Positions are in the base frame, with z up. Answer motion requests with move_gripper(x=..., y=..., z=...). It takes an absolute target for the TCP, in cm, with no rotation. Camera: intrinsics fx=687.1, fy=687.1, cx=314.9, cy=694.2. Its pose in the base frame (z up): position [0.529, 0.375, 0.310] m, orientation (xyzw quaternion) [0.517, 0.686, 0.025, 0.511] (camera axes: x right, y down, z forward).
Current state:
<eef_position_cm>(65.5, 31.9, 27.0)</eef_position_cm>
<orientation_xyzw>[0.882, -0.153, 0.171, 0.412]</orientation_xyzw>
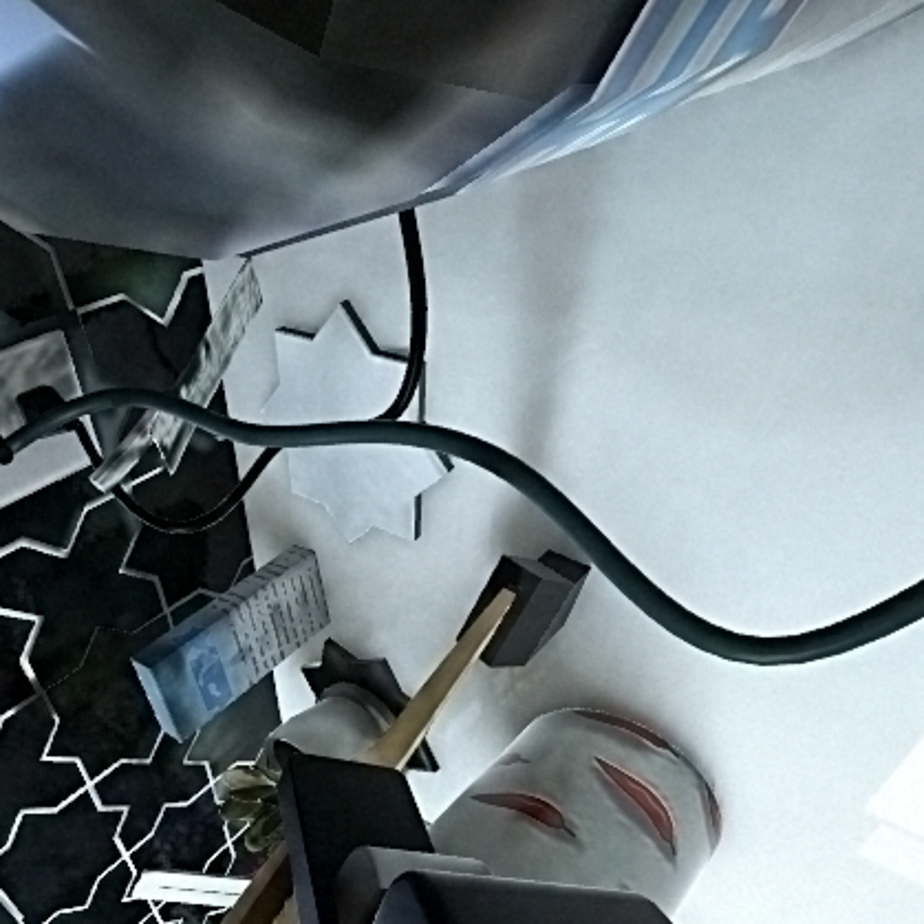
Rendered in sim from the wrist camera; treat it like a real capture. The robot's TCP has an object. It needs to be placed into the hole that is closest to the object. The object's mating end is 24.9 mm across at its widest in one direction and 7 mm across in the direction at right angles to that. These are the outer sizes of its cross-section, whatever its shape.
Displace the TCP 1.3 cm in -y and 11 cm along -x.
move_gripper(x=54.5, y=30.6, z=27.0)
